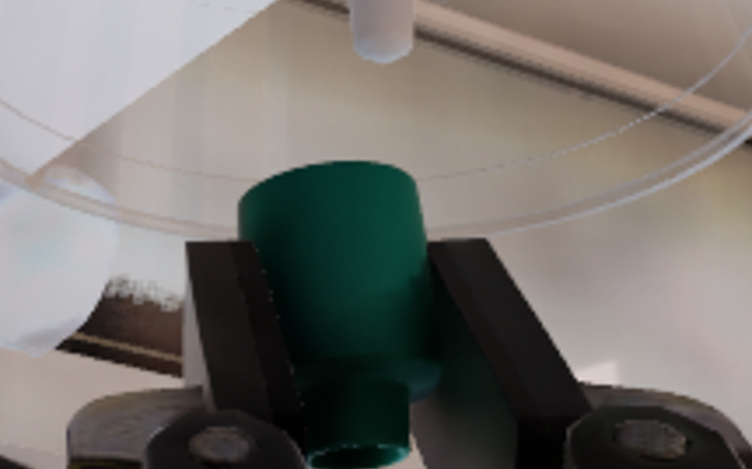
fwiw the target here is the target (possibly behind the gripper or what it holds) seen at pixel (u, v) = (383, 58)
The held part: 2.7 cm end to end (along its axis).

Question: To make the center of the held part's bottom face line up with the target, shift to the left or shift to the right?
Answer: right
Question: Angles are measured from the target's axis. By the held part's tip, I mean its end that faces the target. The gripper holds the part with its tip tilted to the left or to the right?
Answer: The tip is tilted to the left.
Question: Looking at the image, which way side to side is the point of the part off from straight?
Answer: Left
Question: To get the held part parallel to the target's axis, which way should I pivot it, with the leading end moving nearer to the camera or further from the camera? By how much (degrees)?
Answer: 1.3° nearer
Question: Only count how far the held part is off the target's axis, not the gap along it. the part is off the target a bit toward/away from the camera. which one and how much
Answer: away, 5.0 mm
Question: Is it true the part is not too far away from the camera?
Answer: No
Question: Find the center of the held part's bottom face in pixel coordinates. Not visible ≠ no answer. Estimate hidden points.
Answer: (325, 193)
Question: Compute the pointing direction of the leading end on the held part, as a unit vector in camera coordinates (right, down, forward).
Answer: [0.00, -0.86, 0.52]
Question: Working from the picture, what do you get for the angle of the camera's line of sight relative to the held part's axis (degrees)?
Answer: 65.6
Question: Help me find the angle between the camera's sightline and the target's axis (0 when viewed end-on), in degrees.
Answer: 62.4
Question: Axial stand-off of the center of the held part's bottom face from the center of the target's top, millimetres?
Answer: 12.7 mm
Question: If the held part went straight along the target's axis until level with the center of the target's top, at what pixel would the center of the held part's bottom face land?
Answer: (322, 82)
